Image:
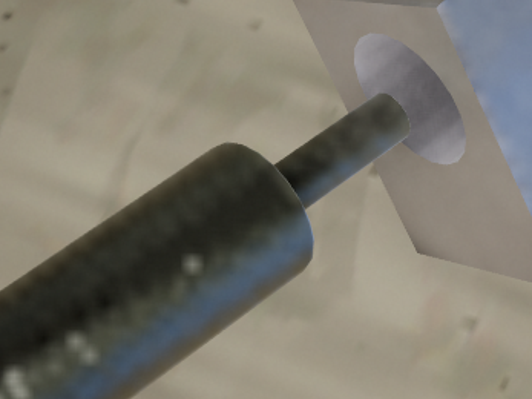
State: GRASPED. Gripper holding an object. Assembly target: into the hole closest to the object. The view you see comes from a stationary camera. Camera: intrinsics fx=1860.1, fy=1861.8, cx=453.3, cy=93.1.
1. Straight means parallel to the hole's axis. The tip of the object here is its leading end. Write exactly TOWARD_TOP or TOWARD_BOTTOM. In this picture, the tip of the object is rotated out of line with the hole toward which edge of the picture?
TOWARD_BOTTOM

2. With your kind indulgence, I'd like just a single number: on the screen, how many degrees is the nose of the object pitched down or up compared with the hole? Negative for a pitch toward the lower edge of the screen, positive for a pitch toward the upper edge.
-2°

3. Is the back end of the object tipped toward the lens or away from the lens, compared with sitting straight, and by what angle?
Toward the lens, 3°

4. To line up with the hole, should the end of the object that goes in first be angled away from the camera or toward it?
toward

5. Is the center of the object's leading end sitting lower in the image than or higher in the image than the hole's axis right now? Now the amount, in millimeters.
lower, 0.3 mm

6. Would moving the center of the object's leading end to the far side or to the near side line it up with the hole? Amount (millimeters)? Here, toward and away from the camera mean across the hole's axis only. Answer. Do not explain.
near side, 0.1 mm

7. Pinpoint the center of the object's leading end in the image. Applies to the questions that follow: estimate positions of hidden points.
[392, 114]

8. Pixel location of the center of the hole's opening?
[408, 99]

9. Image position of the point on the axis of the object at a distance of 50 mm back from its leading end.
[132, 298]

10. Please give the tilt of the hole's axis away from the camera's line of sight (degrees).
63°

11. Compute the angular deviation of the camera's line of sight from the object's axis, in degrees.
61°

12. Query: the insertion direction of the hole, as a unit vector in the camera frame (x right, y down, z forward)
[0.69, -0.54, 0.48]

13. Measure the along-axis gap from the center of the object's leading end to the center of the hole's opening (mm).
3.7 mm

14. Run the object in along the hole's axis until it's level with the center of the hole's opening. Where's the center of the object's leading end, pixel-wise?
[409, 101]

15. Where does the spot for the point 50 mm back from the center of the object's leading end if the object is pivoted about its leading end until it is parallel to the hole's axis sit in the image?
[137, 314]
